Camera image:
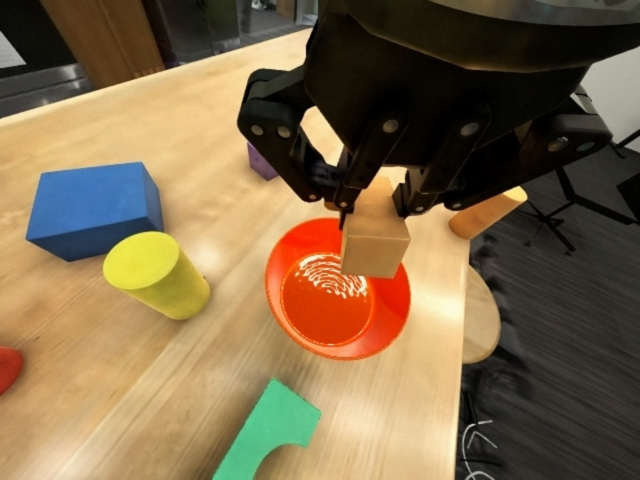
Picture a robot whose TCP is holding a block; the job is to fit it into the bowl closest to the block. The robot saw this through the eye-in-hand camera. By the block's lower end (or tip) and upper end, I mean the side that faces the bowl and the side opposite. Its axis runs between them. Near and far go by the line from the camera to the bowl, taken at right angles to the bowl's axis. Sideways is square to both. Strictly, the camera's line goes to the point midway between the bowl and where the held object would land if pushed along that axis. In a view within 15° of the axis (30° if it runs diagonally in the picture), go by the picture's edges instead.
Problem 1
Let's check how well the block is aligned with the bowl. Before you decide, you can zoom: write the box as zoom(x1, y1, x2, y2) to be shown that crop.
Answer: zoom(220, 120, 500, 400)
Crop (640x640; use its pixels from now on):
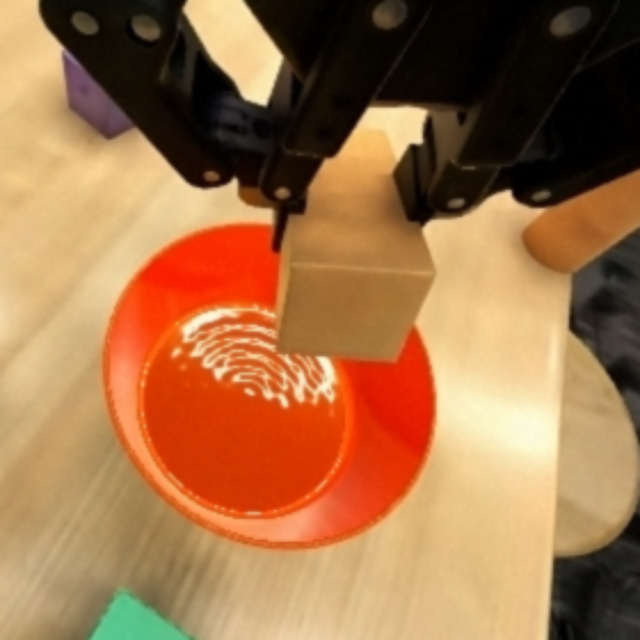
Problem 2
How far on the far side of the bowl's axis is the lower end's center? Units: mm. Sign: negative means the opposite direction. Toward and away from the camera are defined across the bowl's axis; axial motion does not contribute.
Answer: 31.7
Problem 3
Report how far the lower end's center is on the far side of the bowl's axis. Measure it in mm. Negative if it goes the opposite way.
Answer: 31.7
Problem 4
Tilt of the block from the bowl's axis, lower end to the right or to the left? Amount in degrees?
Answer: 13.5° right
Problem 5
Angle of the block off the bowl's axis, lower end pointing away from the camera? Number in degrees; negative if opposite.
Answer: -5.9
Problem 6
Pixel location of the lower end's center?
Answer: [325, 274]
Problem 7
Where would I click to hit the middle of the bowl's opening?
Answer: [277, 355]
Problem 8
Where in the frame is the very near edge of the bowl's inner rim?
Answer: [181, 504]
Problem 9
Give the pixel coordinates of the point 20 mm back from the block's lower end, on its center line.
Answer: [335, 232]
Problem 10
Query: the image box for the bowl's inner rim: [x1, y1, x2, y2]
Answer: [108, 226, 431, 542]
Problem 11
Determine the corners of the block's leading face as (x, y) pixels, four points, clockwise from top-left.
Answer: [273, 209], [362, 215], [395, 363], [275, 355]
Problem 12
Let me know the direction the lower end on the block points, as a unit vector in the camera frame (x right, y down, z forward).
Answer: [-0.03, 0.71, 0.70]
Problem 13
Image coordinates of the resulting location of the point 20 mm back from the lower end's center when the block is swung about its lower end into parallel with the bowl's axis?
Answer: [345, 242]
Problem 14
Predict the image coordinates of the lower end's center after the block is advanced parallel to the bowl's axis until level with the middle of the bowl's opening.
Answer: [313, 293]
